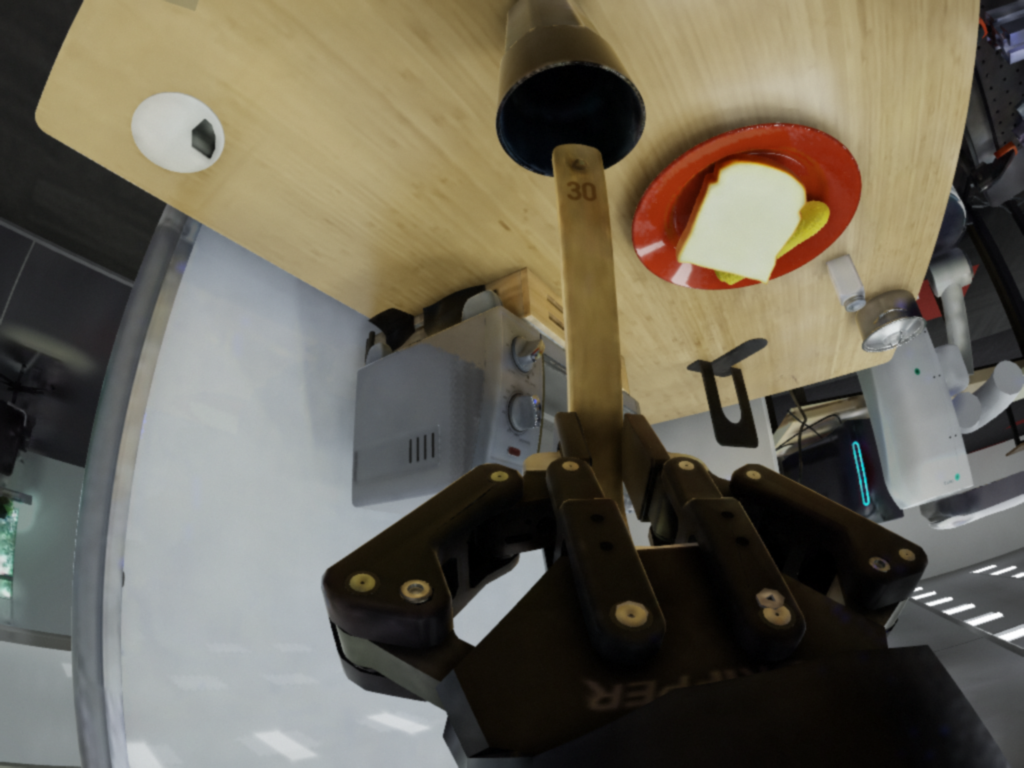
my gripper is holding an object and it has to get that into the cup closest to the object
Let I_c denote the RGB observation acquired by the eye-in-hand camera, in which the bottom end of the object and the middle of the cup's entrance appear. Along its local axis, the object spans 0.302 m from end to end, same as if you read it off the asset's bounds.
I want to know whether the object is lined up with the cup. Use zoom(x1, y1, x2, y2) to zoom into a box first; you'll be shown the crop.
zoom(430, 0, 710, 280)
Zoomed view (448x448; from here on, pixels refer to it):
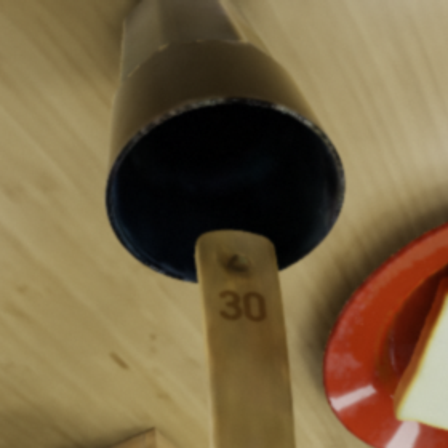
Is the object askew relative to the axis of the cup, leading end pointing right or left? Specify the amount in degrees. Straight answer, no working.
Right, 5 degrees
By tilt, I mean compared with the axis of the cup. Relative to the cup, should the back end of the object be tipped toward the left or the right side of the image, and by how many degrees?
Toward the right side, 5 degrees
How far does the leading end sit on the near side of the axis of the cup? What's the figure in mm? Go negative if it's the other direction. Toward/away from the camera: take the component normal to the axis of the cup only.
-6.9
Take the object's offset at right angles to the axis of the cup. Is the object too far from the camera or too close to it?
Too far from the camera, by 6.9 mm.
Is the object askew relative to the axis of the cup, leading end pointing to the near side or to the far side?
Near side
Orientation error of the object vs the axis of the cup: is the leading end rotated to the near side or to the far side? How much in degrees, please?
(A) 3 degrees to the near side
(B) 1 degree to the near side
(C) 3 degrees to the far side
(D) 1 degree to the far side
A
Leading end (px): (232, 237)
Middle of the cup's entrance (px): (227, 200)
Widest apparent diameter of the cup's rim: 229 px
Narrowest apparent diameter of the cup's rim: 176 px
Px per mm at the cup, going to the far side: 2.4
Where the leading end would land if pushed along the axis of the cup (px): (227, 216)
